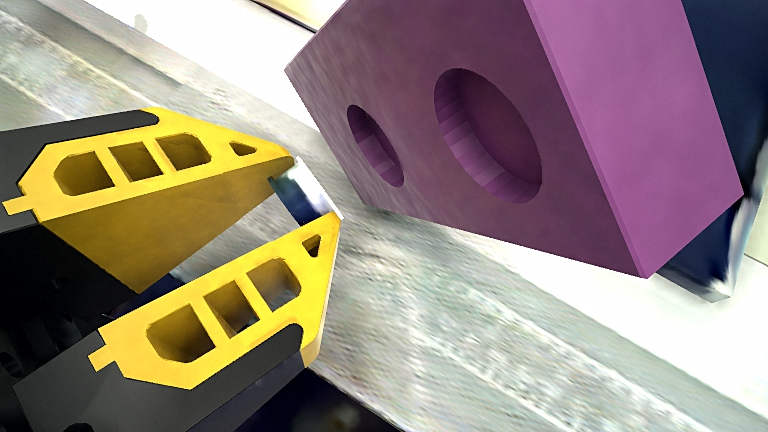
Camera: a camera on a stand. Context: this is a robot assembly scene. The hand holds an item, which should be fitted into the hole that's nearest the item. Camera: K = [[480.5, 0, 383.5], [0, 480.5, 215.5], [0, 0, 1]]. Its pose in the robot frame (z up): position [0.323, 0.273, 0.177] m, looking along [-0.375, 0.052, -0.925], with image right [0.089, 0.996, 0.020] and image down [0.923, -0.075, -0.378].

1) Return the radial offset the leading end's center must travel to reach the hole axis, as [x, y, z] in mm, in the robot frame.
[0.1, 0.1, 3.5]
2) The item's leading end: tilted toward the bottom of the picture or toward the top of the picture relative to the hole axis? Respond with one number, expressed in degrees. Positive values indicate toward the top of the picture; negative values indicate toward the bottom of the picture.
3
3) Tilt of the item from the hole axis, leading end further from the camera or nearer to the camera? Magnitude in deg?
Nearer, 9°
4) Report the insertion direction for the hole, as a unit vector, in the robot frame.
[-0.53, 0.85, 0.00]
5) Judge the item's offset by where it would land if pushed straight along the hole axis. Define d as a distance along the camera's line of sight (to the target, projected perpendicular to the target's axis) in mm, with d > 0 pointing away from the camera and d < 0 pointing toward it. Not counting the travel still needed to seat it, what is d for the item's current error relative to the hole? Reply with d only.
3
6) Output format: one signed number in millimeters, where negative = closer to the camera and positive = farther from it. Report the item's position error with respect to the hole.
3
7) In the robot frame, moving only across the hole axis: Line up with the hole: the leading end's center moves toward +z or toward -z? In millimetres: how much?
+z, 3 mm
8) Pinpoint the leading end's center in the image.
(321, 187)
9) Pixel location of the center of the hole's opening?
(374, 147)
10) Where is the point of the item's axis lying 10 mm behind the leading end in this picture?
(292, 207)
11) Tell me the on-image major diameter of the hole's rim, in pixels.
96 px
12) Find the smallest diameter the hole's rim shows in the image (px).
29 px
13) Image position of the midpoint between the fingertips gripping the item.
(314, 192)
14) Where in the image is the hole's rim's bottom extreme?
(400, 187)
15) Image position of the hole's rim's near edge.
(387, 138)
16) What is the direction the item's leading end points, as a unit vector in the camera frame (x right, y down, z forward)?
[0.80, -0.59, 0.08]
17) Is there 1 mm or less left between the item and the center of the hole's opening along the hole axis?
No
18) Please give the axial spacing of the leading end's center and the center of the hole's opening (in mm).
19 mm
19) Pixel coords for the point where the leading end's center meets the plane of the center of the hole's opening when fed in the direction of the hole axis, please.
(374, 153)
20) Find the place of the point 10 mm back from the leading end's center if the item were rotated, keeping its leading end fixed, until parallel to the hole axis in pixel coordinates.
(292, 206)
